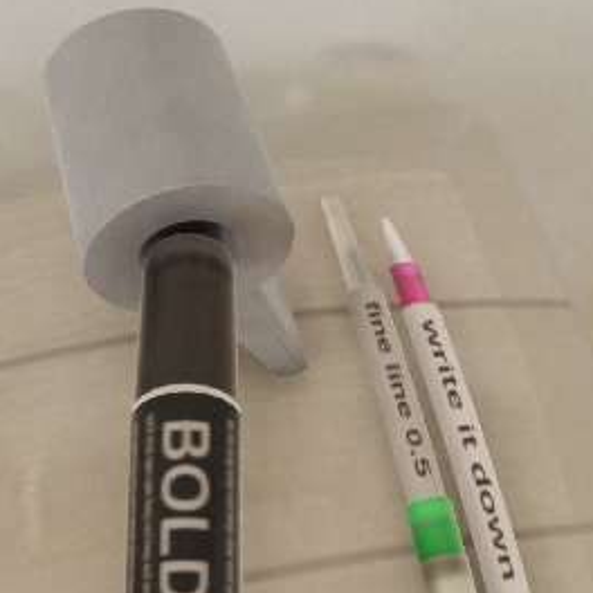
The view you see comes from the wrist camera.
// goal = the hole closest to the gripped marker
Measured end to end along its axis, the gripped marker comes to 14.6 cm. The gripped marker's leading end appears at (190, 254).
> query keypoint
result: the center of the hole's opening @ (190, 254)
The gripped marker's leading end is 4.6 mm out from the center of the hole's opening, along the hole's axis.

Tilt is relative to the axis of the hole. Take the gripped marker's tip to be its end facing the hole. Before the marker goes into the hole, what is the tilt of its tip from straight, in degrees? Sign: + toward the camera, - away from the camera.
-5°

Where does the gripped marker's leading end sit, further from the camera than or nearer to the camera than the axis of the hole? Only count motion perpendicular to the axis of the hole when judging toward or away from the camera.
nearer

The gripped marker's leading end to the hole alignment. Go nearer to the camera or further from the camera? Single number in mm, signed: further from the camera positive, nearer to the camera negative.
5.7

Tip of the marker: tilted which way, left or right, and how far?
11° to the right

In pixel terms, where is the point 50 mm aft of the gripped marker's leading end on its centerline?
(187, 519)

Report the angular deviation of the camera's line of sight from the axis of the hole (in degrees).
51 degrees

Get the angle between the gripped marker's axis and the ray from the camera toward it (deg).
47 degrees

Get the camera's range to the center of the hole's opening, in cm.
15.7 cm

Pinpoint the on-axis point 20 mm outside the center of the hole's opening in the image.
(215, 344)

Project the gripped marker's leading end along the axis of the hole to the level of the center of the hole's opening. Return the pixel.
(185, 234)

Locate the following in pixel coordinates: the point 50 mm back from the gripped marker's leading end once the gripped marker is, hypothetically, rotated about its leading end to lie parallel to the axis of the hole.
(262, 521)
